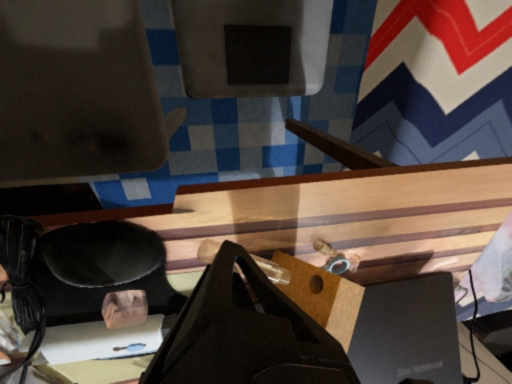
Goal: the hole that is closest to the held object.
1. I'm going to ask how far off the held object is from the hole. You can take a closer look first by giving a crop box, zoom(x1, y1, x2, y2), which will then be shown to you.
zoom(240, 250, 340, 350)
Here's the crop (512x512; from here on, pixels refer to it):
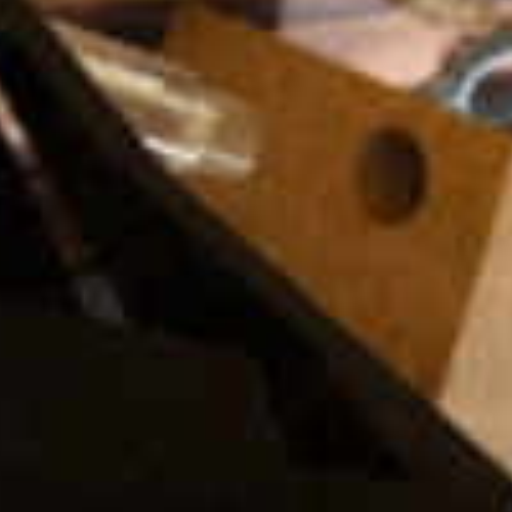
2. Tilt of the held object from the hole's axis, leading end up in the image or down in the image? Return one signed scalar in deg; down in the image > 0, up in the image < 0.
-1
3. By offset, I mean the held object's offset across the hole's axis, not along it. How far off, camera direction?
2 mm too far from the camera.
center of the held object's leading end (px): [235, 141]
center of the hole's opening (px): [388, 175]
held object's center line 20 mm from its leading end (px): [128, 103]
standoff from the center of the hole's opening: 30 mm
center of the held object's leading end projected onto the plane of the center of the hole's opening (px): [376, 194]
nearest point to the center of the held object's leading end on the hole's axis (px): [248, 120]
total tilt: 1°
